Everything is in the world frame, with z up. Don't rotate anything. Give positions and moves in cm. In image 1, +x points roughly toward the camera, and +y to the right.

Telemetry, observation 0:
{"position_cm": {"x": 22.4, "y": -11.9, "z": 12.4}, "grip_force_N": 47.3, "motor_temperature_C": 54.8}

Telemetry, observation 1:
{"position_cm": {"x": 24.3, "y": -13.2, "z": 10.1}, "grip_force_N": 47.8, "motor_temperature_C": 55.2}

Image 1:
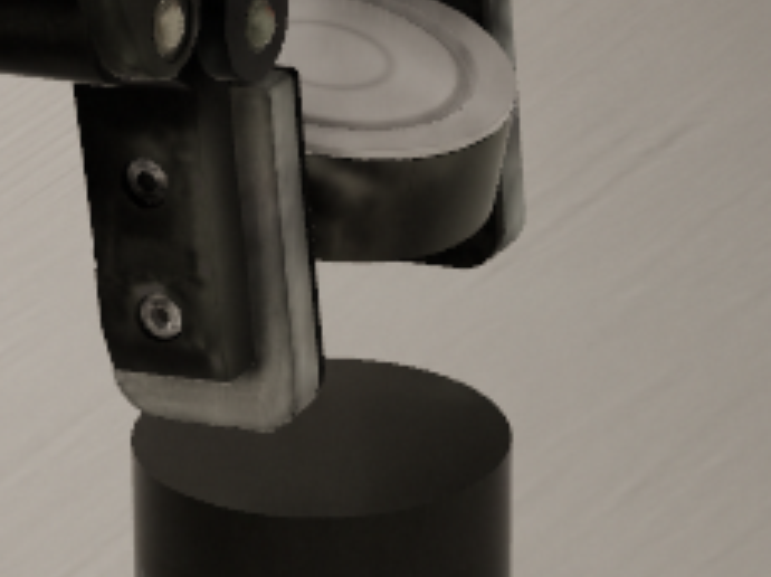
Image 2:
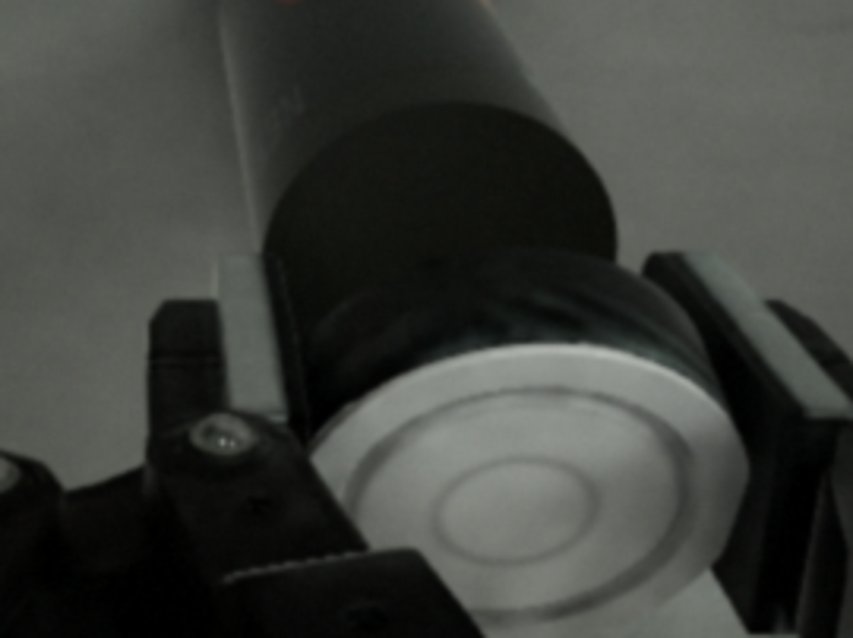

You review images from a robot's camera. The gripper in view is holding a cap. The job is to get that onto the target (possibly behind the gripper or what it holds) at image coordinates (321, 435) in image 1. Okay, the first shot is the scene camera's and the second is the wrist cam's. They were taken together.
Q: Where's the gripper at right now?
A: {"x": 24.3, "y": -13.2, "z": 10.1}

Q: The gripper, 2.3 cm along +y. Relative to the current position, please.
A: {"x": 0.0, "y": 2.3, "z": 0.0}

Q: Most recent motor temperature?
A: 55.2 C

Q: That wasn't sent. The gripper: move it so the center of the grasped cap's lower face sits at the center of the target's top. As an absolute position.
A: {"x": 24.3, "y": -13.0, "z": 7.0}

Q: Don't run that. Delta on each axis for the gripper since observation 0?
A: {"x": 1.9, "y": -1.3, "z": -2.3}
